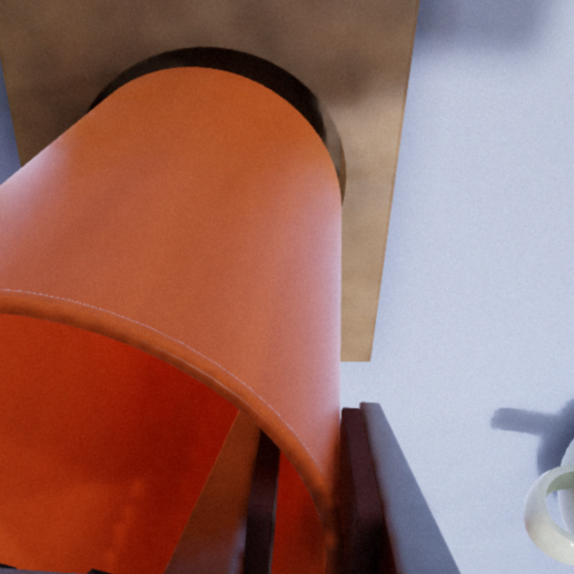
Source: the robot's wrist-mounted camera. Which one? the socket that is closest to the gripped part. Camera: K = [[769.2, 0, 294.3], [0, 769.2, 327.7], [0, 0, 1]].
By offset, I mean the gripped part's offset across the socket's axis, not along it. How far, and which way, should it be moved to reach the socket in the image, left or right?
1.0 mm right
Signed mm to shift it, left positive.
-1.0 mm
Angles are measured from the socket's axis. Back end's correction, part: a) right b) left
a
